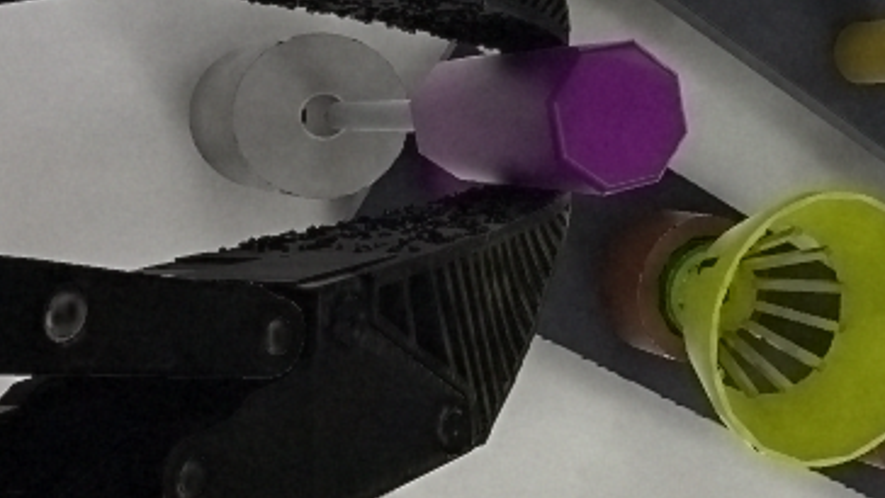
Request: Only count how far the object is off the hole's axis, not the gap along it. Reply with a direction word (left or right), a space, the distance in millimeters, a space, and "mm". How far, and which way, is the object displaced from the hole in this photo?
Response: right 2 mm
